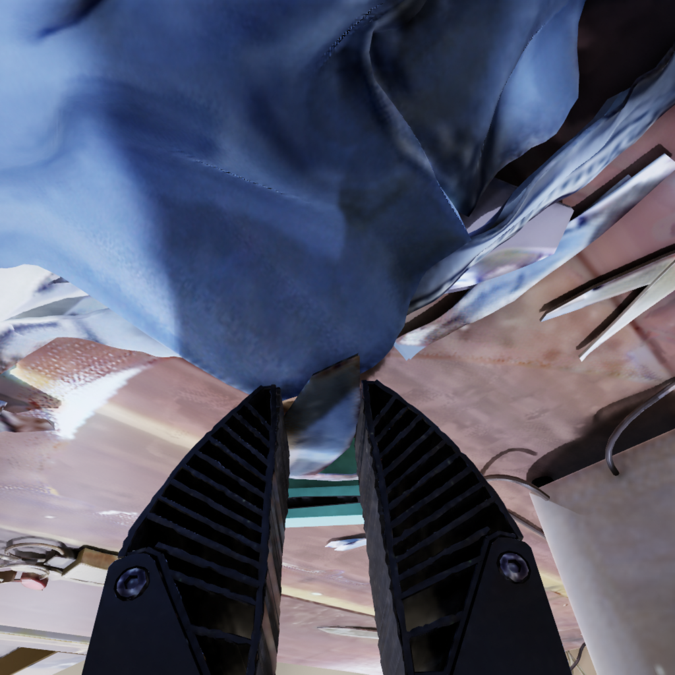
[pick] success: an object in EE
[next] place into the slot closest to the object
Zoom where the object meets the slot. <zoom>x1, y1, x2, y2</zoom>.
<zoom>240, 320, 480, 560</zoom>
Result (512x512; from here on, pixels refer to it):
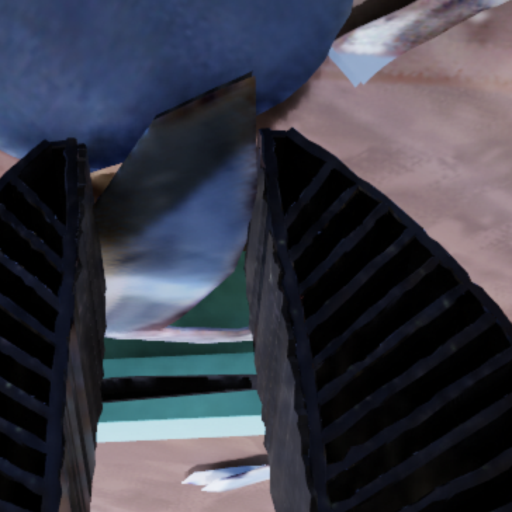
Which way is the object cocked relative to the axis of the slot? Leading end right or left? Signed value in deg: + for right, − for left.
-1
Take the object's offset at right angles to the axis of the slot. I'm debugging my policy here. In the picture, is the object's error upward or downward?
Upward
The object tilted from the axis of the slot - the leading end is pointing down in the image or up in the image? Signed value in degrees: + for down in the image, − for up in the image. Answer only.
-1
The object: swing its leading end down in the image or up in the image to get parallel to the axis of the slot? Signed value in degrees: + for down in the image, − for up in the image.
1
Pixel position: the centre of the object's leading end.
[217, 339]
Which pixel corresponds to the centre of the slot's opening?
[148, 386]
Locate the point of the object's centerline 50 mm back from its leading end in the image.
[217, 285]
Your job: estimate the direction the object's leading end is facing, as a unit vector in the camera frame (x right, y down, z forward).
[0.01, 0.44, 0.90]
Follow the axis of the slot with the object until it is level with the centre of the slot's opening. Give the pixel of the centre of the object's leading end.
[217, 341]
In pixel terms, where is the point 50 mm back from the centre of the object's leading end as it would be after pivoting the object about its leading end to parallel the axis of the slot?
[211, 277]
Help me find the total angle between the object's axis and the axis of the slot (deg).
2°
